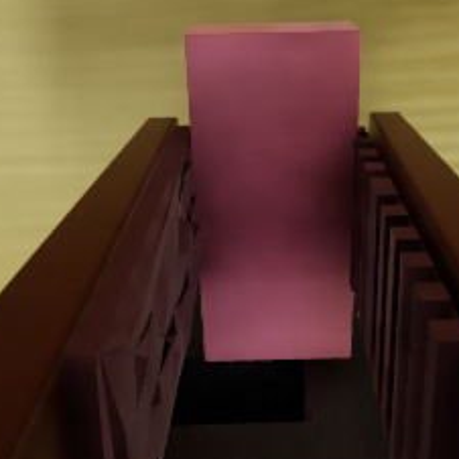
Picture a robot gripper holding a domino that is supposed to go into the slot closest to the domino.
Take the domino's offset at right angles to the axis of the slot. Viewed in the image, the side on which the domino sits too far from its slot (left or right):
Right
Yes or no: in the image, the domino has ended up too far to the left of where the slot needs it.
No
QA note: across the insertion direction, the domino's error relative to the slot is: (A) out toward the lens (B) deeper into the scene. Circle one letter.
B
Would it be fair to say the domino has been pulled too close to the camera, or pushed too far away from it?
pushed
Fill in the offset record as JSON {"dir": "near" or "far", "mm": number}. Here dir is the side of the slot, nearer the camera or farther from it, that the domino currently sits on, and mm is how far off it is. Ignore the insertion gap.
{"dir": "far", "mm": 5.8}
